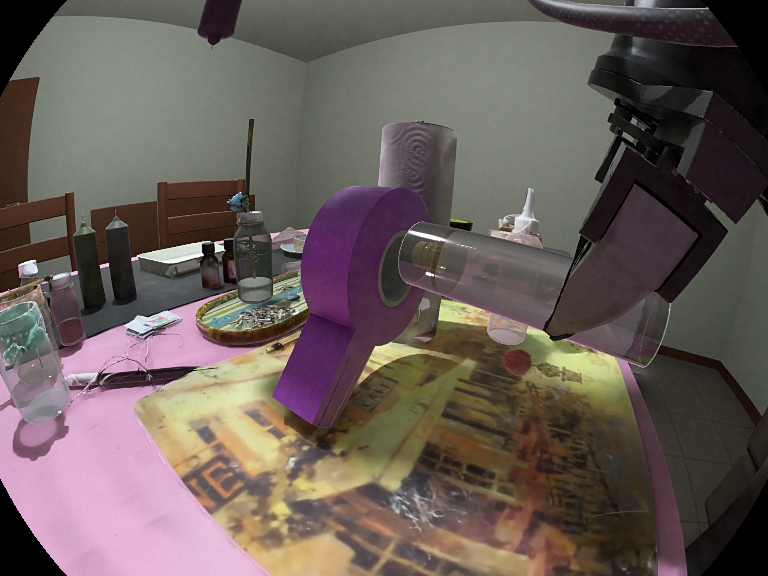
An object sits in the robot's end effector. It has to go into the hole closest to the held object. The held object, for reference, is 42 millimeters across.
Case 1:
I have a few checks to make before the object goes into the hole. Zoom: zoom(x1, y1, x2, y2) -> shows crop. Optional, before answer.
zoom(340, 140, 600, 400)
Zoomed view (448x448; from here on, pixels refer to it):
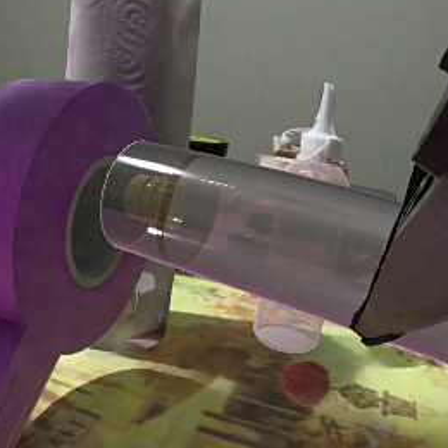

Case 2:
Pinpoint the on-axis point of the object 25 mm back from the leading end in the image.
(191, 211)

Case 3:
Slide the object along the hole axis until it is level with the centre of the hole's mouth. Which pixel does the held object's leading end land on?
(120, 192)

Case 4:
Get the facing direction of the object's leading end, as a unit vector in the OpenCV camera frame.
[-0.75, -0.28, 0.59]

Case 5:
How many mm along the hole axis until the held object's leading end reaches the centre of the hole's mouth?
6.3 mm

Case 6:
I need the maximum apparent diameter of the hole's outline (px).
116

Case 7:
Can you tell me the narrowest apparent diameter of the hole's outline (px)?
55

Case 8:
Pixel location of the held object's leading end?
(134, 195)

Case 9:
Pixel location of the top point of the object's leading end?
(148, 142)

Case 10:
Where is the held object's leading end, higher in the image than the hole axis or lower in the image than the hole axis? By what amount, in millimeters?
12.3 mm higher

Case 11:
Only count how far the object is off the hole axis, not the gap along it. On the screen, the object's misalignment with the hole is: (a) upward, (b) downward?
(a) upward

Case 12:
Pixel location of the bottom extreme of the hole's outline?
(91, 278)

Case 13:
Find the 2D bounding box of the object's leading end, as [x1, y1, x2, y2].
[100, 140, 163, 248]

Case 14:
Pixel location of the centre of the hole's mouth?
(103, 222)

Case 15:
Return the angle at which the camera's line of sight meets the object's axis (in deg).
58

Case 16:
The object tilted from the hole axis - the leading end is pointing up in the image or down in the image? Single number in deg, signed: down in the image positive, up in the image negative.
-4

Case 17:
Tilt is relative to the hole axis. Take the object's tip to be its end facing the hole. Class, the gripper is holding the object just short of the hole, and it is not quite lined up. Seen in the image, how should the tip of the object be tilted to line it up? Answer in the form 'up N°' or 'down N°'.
down 4°

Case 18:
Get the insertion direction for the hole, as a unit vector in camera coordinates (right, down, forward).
[-0.84, -0.22, 0.50]

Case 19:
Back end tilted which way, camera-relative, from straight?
Toward the camera.

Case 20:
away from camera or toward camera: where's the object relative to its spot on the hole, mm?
away from camera, 8.7 mm

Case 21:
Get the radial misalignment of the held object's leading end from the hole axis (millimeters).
15.1
